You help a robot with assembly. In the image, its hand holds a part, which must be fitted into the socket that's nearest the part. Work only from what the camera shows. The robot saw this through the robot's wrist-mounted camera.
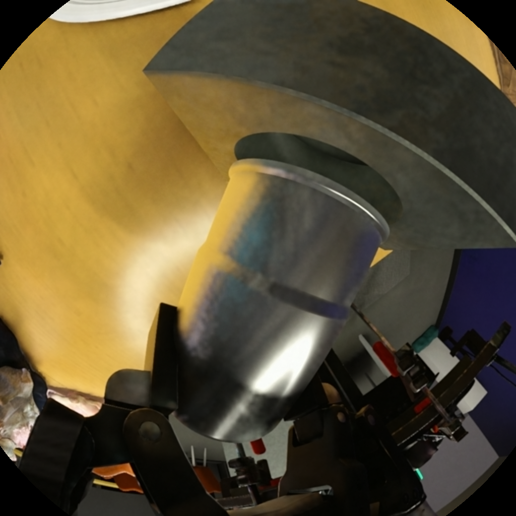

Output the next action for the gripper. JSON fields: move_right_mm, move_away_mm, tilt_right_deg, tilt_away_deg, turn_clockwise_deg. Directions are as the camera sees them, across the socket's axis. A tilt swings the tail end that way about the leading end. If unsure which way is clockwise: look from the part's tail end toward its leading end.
{"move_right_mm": 0.1, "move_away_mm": -2.8, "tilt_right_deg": 1, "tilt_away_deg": 0, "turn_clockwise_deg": 0}
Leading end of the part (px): [308, 204]
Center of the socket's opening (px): [315, 187]
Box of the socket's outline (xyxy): [234, 132, 402, 225]
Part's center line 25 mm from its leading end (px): [279, 270]
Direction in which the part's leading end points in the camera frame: [0.41, -0.91, -0.07]
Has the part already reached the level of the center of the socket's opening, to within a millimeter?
No
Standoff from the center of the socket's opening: 0.0057 m
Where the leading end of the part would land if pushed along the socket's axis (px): [314, 189]
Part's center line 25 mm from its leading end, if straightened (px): [279, 271]
